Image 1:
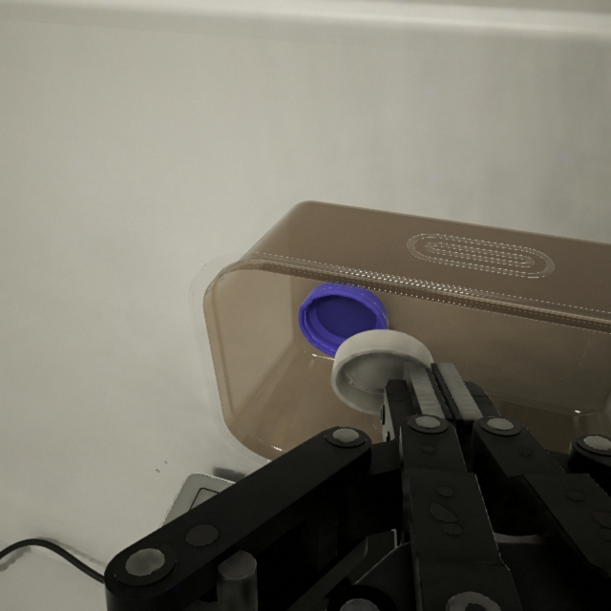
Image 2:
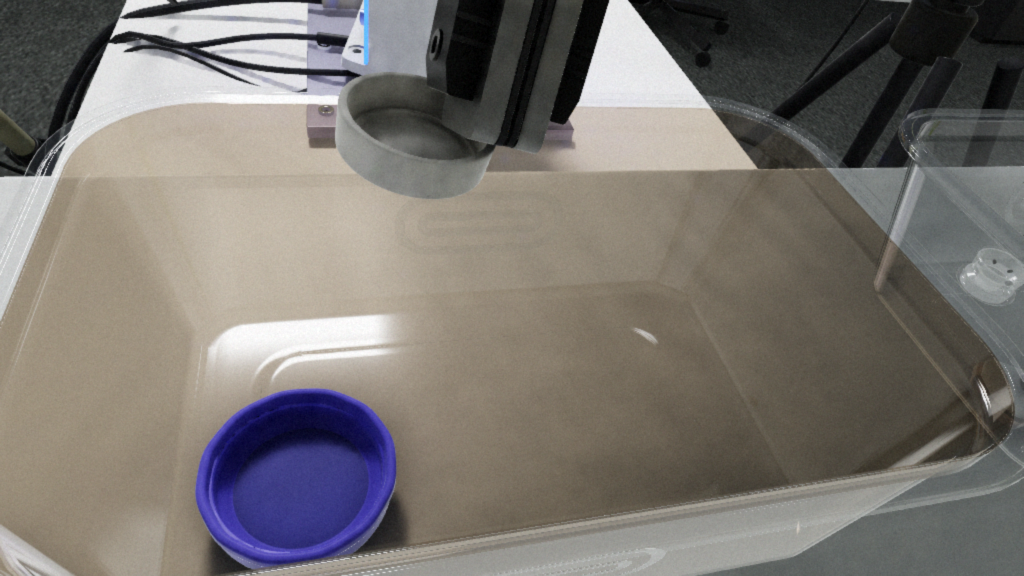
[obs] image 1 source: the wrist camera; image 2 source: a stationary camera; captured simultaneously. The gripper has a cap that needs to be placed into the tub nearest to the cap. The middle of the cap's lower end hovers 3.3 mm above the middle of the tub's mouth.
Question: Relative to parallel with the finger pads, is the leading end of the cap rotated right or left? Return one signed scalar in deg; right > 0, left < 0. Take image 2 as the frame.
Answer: 5

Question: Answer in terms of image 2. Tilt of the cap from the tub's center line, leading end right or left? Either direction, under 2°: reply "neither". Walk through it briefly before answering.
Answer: Leading end at [411, 151]
10 mm back along its center line: [422, 108]
If it were straight, that would be at [413, 107]
The difference has a component of 8.8 px right
At about 5.3 px/mm, that's 8.8 / 5.3 = 1.7 mm
Its rear end leans asin(1.7 / 10) = 10° that way, so its leading end points left
So: Left

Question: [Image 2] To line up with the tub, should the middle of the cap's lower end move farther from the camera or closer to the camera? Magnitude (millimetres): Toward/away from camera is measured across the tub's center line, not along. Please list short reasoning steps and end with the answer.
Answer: Image 2: leading end at [411, 151], tub at [526, 248]
Image 1: leading end at [383, 363], tub at [432, 421]
Let g be the gap along the axis, d the offset away from image 2's camera, and s the offset to the right in image 2
s ≈ -24.0 mm
In image 2 it looks 14.3 mm out along the axis: 0.76 g + 0.65 d + 0.09 s = 14.3
In image 1 it looks -14.3 mm out along the axis: 0.78 g - 0.6 d + 0.17 s = -14.3
Solving: g = 3.4 mm, d = 21.4 mm
So: Closer, 21.4 mm

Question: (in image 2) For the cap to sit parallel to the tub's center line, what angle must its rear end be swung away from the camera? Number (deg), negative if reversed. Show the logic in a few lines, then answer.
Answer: If it were straight, the cap would be seen about 56° from end-on
It's seen about 57° from end-on
Its rear end leans 57 - 56 = 1° farther from the camera, so its leading end points closer to the camera
So: -1

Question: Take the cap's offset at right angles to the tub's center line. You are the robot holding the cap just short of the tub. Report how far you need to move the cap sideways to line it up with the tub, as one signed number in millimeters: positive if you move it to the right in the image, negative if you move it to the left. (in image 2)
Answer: +24.0 mm

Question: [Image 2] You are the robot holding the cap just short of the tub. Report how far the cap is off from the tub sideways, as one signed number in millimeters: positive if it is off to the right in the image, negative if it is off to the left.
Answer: -24.0 mm
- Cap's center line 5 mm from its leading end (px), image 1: [382, 375]
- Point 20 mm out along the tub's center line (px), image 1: [423, 471]
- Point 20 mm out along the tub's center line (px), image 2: [545, 158]
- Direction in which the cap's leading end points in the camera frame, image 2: [-0.31, 0.68, 0.67]
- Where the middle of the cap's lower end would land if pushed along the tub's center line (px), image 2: [411, 165]
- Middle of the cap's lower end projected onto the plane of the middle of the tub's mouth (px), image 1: [385, 356]
